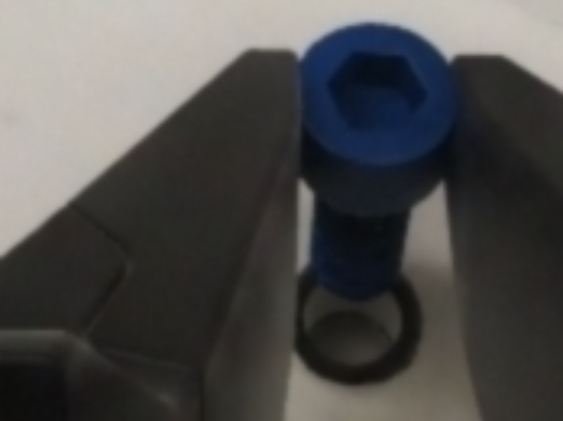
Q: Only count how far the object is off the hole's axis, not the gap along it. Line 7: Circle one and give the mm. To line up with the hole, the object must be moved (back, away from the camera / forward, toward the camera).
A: Forward, toward the camera, 3 mm
